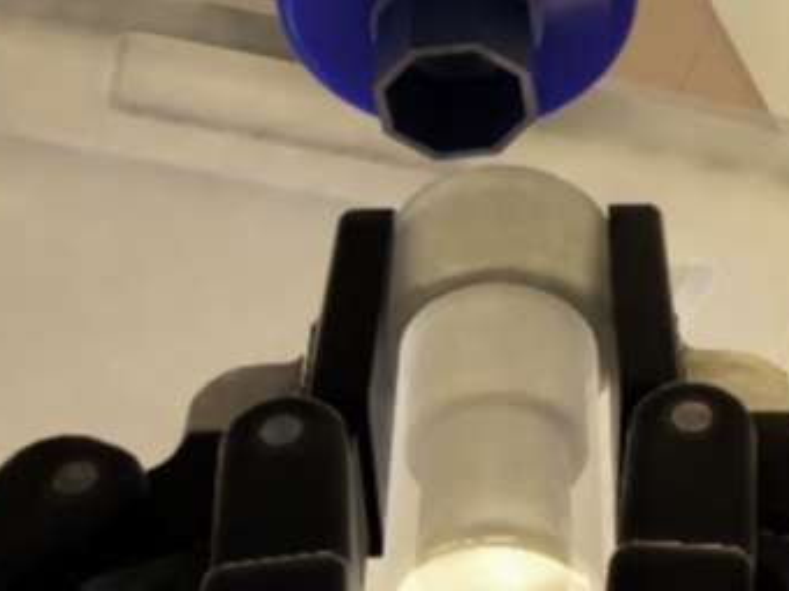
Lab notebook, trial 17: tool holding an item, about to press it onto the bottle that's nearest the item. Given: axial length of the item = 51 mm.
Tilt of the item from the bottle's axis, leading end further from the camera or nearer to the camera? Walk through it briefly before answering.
If it were straight, the item would be seen about 49° from end-on
It's seen about 42° from end-on
Its back end leans 49 - 42 = 7° nearer to the camera, so its leading end points further from the camera
So: further

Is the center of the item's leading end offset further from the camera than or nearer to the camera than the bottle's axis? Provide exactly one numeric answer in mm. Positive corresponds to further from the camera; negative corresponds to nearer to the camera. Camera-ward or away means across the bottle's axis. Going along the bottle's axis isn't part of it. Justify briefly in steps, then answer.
Leading end at (501,252), bottle at (455,103)
Gap along the axis ≈ 24.5 mm
Pushed straight on, it lands at (499,110)
Its miss has a component of 7.2 px further from the camera
Scale that way ≈ 5.43 px/mm
Offset = 7.2 / 5.43 = 1.3 mm
So: 1.3

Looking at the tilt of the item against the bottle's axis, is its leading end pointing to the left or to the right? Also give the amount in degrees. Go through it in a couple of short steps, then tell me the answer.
Leading end at (501,252)
30 mm back along its center line: (496,442)
If it were straight, that would be at (503,464)
The difference has a component of 7.2 px to the left
At about 9.33 px/mm, that's 7.2 / 9.33 = 0.8 mm
Its back end leans asin(0.8 / 30) = 2° that way, so its leading end points to the right
So: 2° right

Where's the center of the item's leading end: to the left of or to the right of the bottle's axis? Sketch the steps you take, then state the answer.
Leading end at (501,252), bottle at (455,103)
Gap along the axis ≈ 24.5 mm
Pushed straight on, it lands at (499,110)
Its miss has a component of 43.9 px to the right
Scale that way ≈ 7.62 px/mm
Offset = 43.9 / 7.62 = 5.8 mm
So: right
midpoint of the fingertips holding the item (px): (502,267)
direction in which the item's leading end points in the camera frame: [-0.03, -0.57, 0.82]
